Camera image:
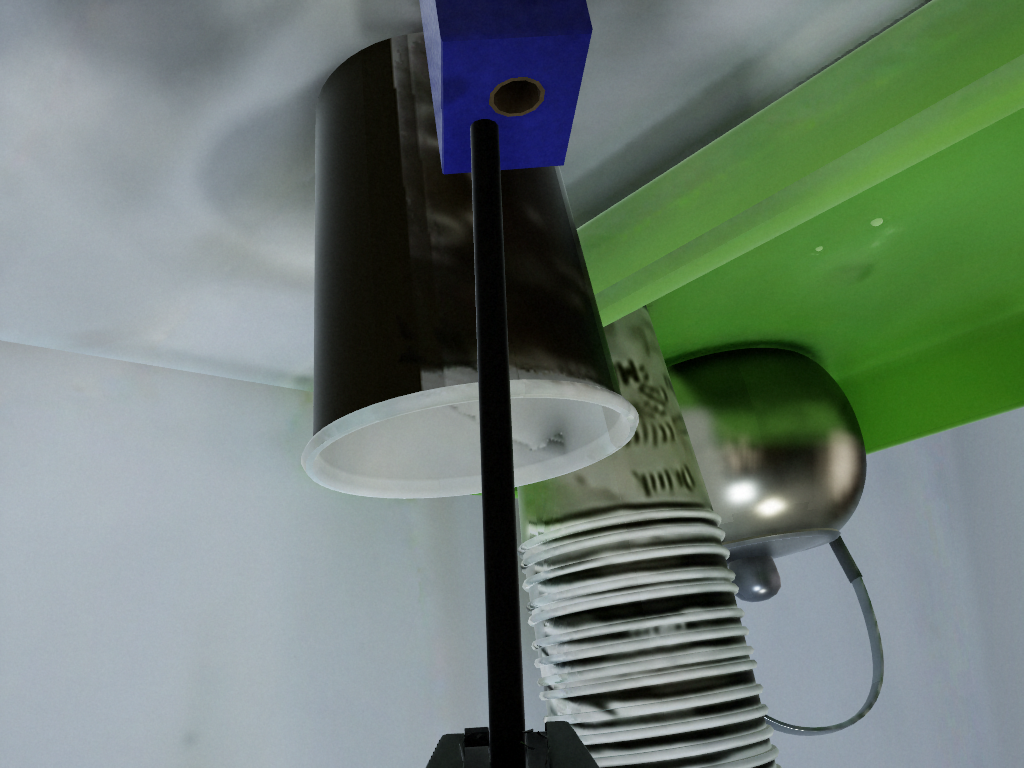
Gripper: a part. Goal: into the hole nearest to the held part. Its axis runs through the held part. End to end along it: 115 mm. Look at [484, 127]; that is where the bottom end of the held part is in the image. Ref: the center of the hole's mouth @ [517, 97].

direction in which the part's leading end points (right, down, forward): [-0.04, -0.95, 0.32]
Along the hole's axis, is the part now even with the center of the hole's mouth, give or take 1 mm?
no
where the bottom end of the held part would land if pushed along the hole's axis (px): [475, 72]
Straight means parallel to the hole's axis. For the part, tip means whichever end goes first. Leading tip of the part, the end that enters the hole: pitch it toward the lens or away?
Away
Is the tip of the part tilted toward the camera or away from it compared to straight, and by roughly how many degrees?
Toward the camera, 2°
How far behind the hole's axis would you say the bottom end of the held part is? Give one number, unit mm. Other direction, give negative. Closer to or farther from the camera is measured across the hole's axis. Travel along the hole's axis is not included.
-7.3
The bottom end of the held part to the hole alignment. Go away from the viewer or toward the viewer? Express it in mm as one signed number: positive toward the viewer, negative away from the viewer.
-7.3
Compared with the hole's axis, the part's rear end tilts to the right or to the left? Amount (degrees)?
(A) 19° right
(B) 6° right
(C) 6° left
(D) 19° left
C
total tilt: 6°
